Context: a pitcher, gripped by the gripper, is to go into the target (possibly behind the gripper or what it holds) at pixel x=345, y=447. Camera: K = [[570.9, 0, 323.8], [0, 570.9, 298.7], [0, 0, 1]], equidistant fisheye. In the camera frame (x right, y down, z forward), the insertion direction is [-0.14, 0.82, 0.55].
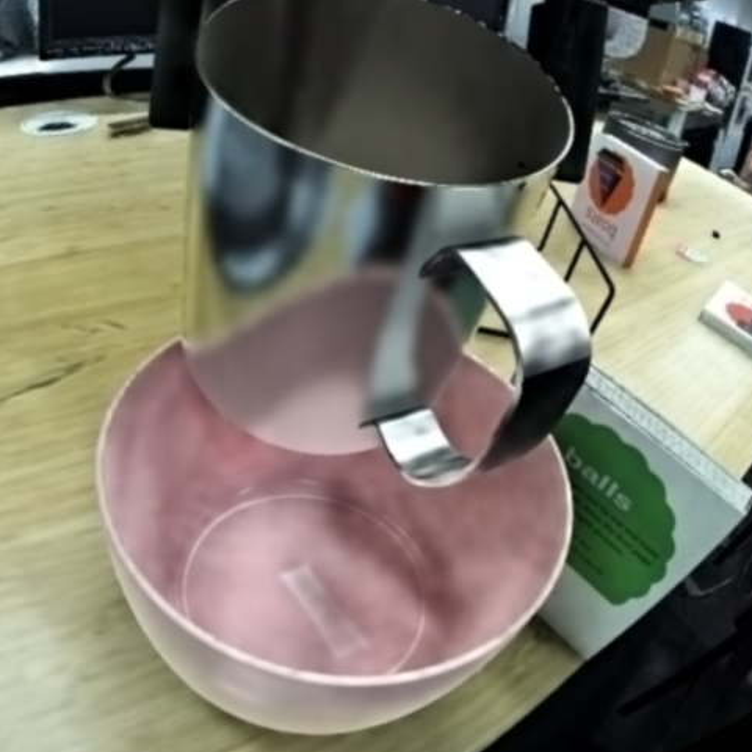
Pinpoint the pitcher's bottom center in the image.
[319, 324]
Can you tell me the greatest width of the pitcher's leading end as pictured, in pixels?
273 px
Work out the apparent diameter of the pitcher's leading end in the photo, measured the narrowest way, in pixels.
226 px
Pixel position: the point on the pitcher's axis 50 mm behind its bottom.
[355, 193]
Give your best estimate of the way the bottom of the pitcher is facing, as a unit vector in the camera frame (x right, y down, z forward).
[-0.16, 0.59, 0.79]
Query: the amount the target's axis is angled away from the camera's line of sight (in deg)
42 degrees
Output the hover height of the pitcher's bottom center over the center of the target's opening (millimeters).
14.8 mm
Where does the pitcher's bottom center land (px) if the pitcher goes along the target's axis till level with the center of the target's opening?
[312, 364]
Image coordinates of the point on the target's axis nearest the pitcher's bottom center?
[356, 406]
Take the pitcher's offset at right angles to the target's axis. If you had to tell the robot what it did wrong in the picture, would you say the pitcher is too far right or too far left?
I'd say it's too far left.
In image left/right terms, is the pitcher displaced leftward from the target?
Yes
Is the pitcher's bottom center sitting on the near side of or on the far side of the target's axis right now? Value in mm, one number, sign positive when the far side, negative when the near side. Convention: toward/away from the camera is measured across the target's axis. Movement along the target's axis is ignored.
29.5
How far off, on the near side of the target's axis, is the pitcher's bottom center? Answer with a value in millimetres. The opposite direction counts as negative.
-29.5
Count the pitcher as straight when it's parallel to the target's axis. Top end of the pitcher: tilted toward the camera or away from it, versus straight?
Toward
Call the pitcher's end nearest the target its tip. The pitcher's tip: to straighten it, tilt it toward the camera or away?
Toward, by 18°.
